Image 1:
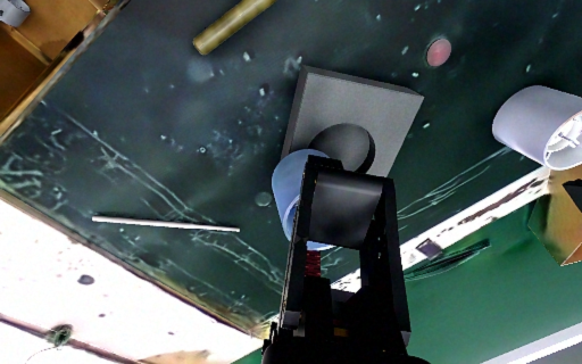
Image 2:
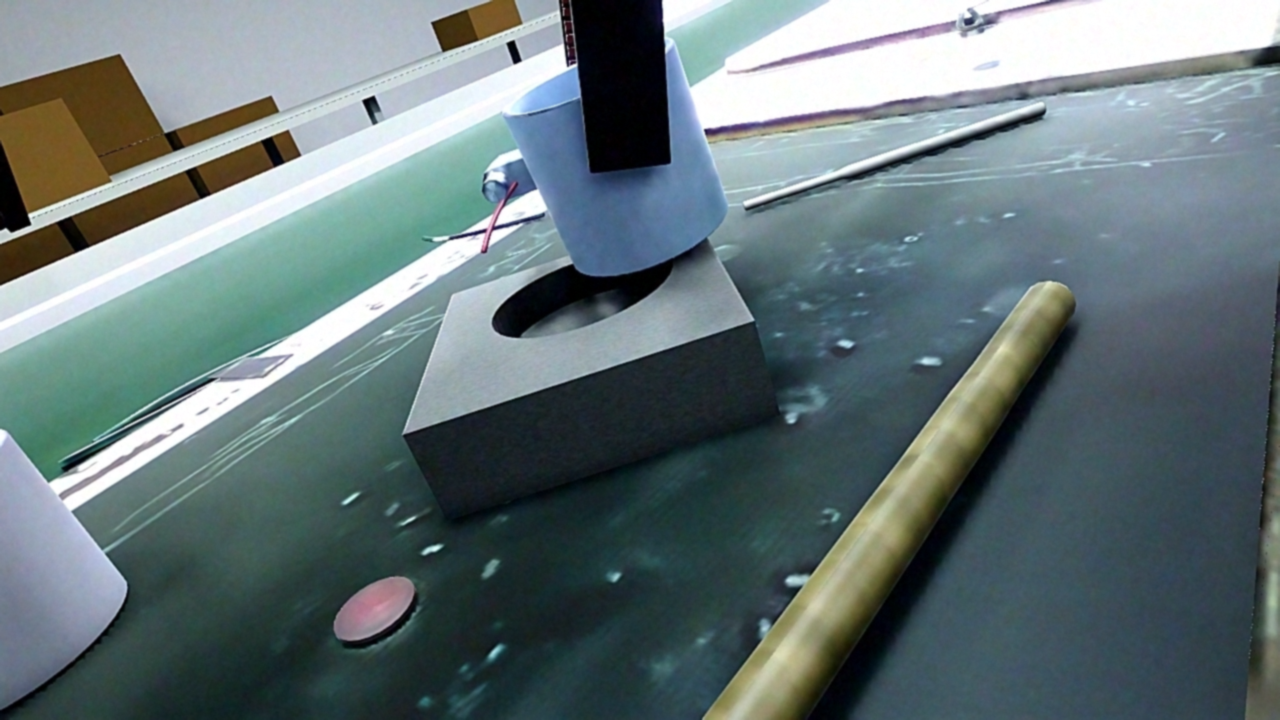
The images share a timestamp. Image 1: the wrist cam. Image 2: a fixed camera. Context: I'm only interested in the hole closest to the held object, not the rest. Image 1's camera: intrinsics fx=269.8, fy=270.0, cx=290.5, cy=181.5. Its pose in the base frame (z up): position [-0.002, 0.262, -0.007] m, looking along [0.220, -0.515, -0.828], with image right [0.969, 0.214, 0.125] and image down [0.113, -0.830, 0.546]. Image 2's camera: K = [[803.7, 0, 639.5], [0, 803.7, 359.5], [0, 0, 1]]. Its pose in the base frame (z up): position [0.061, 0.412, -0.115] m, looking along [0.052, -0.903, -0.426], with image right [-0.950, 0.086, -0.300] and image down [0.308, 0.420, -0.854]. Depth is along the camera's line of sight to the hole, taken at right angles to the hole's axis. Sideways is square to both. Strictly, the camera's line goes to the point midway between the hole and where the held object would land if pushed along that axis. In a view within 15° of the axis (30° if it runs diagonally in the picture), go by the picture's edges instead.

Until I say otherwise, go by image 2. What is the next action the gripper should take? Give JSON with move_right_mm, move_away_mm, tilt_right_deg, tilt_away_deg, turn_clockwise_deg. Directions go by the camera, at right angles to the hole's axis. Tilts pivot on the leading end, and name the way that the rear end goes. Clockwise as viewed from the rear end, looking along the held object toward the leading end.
{"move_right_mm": -27.3, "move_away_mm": -21.8, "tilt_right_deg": 4, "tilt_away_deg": 4, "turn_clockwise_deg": 0}
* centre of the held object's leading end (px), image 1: (304, 179)
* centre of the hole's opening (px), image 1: (340, 157)
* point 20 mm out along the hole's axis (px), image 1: (347, 170)
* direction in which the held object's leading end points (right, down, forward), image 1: [-0.21, -0.49, 0.85]
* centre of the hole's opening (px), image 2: (581, 290)
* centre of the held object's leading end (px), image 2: (649, 233)
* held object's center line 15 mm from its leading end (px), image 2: (633, 193)
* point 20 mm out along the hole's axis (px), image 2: (559, 232)
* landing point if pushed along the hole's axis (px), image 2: (652, 243)
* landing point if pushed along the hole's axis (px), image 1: (303, 177)

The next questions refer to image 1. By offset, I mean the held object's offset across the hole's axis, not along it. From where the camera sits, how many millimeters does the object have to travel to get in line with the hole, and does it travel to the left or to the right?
34.8 mm, to the right

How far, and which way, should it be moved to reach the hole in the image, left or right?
34.8 mm right
